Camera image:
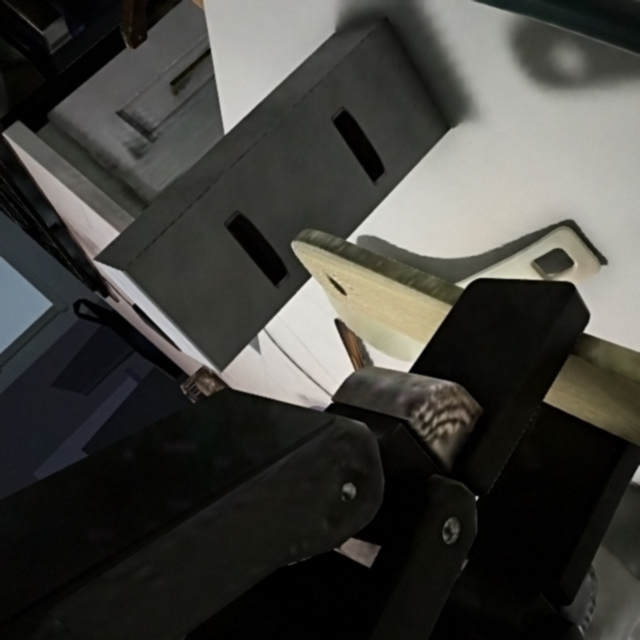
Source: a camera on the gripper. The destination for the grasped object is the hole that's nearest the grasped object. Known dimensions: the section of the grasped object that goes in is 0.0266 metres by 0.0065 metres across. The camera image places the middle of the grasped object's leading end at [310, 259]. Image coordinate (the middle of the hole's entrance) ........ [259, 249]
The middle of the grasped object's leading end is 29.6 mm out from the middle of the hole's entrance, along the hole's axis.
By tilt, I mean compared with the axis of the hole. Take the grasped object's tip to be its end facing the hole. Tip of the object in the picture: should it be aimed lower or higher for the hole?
lower

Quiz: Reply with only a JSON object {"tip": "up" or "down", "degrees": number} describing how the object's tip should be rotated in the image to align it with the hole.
{"tip": "down", "degrees": 5}

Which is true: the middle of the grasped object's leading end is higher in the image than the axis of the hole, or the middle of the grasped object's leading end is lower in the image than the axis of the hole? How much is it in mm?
lower, 0.2 mm

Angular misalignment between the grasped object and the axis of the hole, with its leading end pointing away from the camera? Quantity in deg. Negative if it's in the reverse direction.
+4

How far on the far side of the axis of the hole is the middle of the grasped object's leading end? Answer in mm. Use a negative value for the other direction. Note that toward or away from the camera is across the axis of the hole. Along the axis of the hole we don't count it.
+2.7

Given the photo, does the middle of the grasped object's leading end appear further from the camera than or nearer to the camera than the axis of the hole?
further
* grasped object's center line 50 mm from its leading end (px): [400, 295]
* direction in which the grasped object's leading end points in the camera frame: [-0.44, -0.25, 0.86]
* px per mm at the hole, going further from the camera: 2.7
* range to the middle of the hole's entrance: 23.7 cm
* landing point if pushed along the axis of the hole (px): [266, 251]
